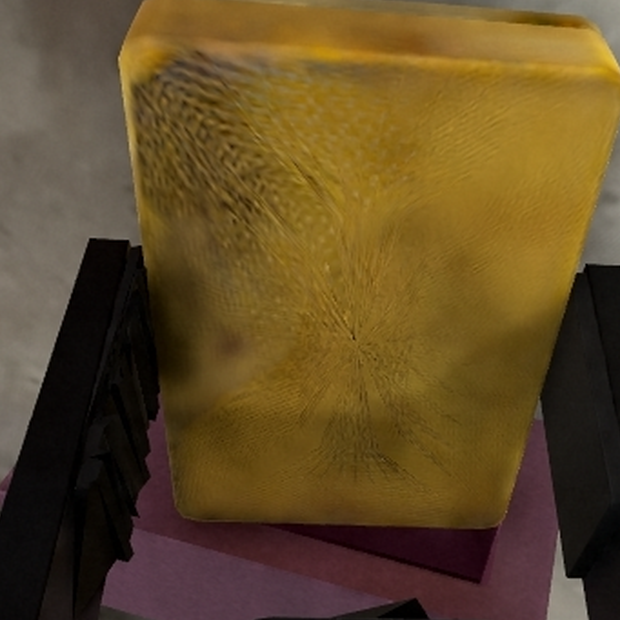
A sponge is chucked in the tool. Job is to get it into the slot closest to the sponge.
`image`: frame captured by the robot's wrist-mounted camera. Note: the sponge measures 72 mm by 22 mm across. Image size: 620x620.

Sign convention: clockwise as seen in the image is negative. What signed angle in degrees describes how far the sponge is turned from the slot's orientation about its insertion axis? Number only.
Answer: 16.0
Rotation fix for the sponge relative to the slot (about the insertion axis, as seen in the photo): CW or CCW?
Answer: CW
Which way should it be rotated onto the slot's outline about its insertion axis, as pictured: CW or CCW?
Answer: CW
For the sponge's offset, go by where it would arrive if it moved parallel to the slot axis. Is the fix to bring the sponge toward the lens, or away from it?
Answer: Toward the lens, 3.0 mm.
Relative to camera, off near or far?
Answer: Far
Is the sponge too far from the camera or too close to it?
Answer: Too far from the camera, by 3.0 mm.
